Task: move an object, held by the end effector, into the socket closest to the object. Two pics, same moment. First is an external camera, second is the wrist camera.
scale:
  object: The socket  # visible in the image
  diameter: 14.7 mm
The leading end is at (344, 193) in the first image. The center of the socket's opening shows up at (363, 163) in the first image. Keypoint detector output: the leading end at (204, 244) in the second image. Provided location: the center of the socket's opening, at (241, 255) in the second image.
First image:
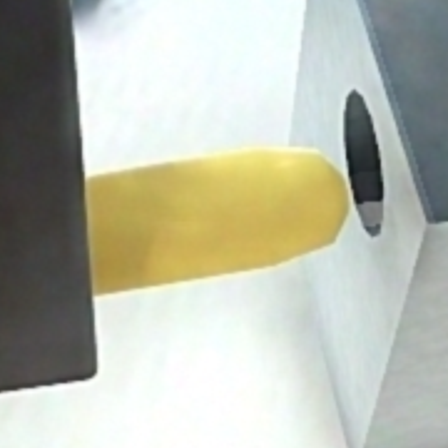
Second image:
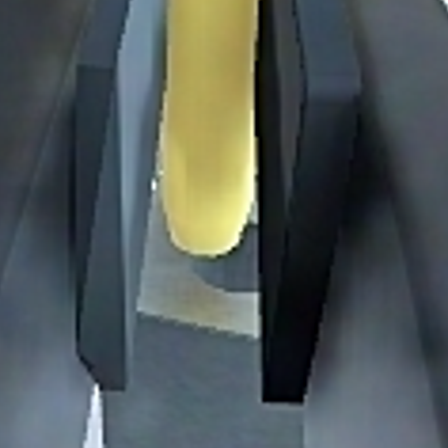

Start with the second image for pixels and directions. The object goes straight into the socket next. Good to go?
No. Shift the object 5.0 mm right and 1.8 mm away from the camera. Then push it straight in.
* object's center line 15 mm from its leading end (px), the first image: (187, 220)
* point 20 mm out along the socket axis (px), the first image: (160, 192)
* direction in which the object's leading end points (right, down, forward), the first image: [0.98, -0.17, 0.06]
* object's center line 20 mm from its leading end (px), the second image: (210, 118)
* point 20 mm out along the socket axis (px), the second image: (253, 137)
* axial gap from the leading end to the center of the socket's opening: 3.2 mm
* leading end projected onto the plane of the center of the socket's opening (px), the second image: (203, 261)
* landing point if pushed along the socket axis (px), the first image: (378, 188)
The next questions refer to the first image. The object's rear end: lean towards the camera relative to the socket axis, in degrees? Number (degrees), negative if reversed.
-1
